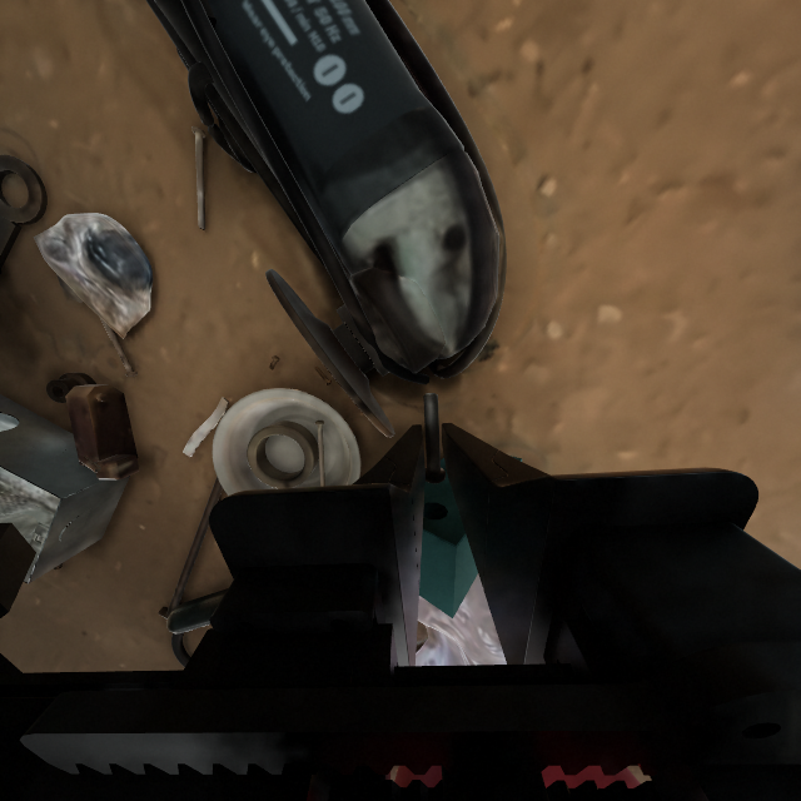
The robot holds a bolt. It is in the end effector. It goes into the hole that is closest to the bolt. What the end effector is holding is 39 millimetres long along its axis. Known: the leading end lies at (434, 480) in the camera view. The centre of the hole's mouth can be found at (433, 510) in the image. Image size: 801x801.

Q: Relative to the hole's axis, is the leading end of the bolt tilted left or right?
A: Right

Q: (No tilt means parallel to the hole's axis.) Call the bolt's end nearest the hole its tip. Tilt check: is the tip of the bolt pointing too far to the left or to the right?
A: right

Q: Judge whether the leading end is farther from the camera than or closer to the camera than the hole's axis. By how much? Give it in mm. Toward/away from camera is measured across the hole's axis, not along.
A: 0.4 mm farther

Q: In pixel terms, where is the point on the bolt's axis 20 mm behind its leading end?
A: (432, 437)

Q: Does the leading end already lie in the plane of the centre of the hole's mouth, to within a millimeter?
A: No

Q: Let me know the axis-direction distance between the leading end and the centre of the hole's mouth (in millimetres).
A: 14.7

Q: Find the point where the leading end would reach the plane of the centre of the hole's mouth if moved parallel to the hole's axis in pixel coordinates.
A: (433, 510)

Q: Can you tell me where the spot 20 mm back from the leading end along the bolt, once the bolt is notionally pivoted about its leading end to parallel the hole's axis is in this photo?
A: (435, 437)

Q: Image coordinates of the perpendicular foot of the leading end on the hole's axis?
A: (434, 480)
